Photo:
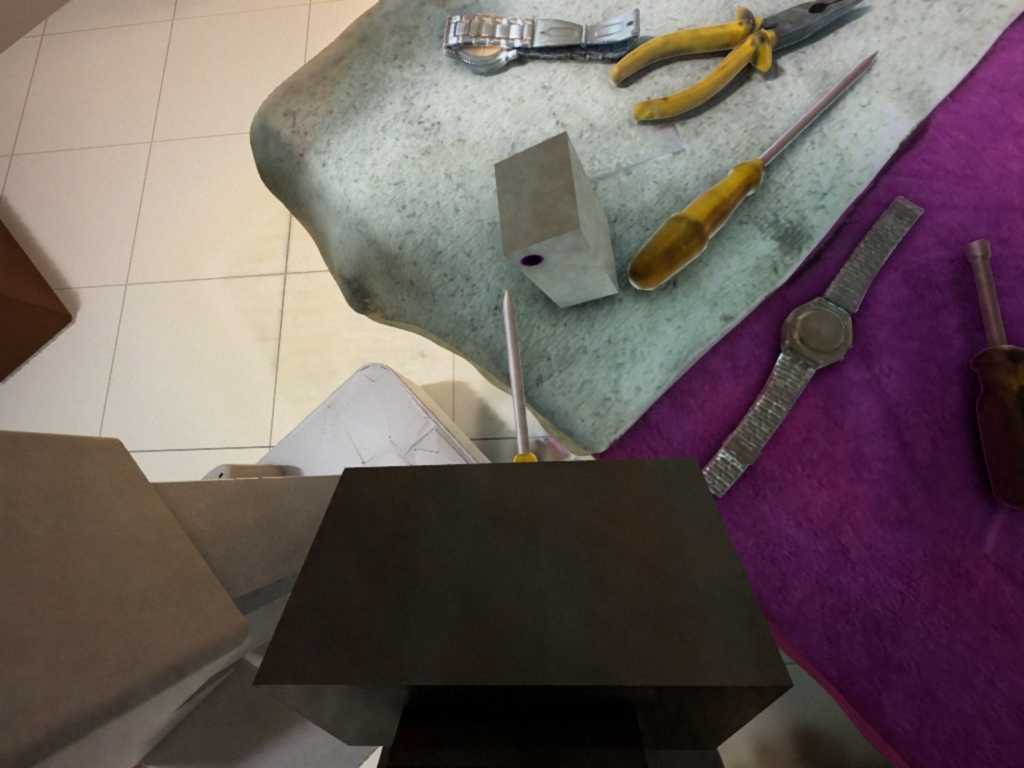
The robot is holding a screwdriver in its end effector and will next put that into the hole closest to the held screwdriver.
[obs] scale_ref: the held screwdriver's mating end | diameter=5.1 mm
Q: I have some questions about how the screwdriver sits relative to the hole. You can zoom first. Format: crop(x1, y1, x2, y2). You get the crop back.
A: crop(460, 240, 580, 360)
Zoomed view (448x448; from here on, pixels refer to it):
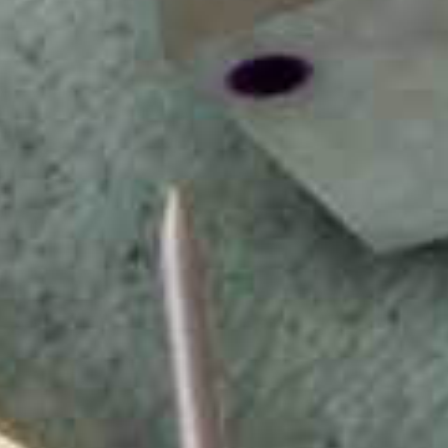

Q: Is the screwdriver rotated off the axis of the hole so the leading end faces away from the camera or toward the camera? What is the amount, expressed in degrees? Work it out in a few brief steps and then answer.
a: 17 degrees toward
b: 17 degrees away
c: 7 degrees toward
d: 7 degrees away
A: If it were straight, the screwdriver would be seen about 65° from end-on
It's seen about 72° from end-on
Its rear end leans 72 - 65 = 7° away from the camera, so its leading end points toward the camera
Final answer: c
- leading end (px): [175, 187]
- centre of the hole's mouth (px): [268, 76]
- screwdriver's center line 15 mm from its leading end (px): [188, 314]
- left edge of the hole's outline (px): [232, 81]
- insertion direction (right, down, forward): [-0.10, -0.97, 0.21]
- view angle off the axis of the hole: 61 degrees
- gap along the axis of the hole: 13.1 mm
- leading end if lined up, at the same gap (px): [280, 179]
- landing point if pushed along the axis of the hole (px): [164, 83]
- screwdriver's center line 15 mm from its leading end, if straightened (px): [187, 309]
